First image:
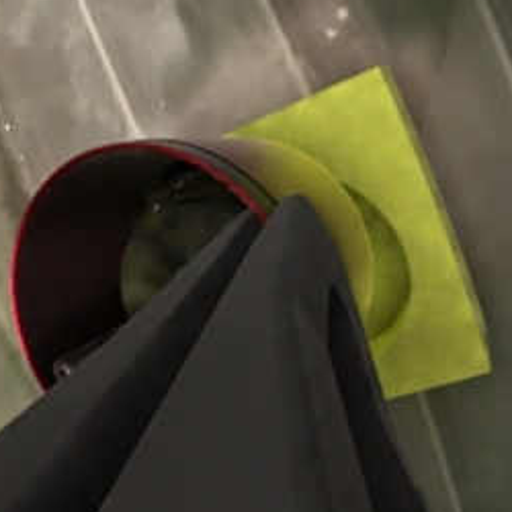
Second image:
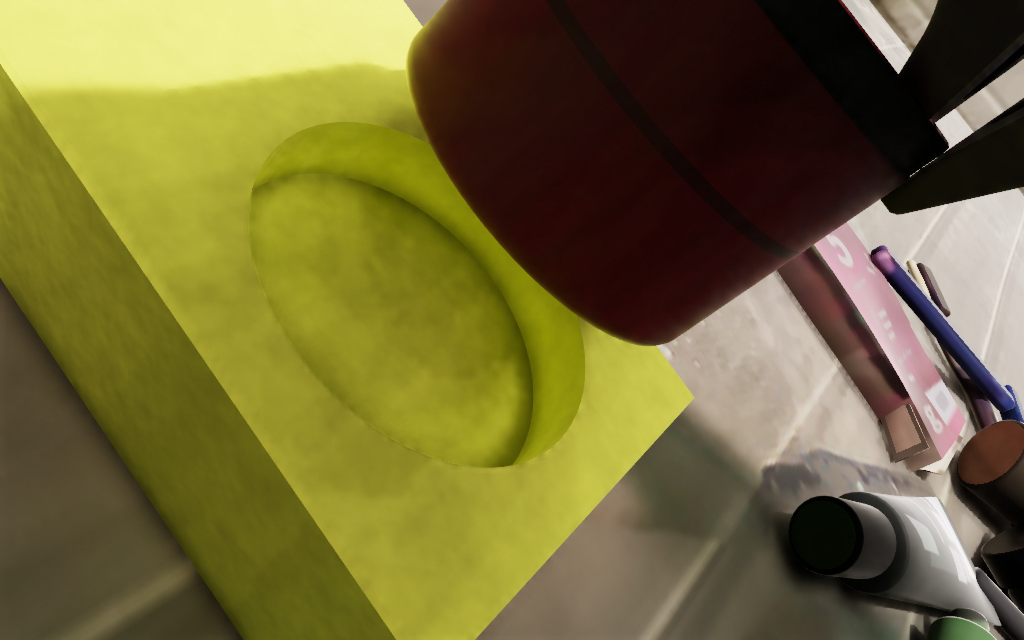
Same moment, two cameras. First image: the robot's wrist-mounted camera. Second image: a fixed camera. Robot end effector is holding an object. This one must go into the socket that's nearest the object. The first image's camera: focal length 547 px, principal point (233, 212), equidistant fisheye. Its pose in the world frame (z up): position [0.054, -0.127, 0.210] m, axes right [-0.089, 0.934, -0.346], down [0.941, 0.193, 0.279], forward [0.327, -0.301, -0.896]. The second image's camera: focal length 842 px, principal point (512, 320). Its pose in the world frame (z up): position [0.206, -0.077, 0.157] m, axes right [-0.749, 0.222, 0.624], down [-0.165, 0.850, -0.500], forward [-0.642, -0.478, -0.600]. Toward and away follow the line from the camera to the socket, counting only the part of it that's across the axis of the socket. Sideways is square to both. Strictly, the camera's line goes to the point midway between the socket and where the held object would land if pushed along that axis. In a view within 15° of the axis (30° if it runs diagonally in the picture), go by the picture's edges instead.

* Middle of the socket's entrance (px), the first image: (295, 283)
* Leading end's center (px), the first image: (246, 266)
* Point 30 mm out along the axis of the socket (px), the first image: (264, 331)
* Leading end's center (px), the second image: (552, 186)
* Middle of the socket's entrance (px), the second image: (437, 281)
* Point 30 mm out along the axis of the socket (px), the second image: (552, 175)
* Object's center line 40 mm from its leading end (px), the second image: (746, 19)
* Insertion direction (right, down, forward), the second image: [-0.62, 0.50, 0.60]
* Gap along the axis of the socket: 21 mm
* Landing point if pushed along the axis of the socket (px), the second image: (479, 252)
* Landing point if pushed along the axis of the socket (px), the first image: (269, 240)
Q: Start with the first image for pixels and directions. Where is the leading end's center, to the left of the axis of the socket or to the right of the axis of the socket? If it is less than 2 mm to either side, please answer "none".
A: Left
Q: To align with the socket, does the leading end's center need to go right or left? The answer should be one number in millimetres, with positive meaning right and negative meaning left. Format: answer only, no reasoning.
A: +8
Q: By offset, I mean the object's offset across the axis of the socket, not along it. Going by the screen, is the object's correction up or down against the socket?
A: The correction is down on the screen.
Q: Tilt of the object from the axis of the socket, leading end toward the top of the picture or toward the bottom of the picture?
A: Down
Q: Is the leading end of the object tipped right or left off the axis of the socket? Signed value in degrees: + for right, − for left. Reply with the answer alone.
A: +4.4
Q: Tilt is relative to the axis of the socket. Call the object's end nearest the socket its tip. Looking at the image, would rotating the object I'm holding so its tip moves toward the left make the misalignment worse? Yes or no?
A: No
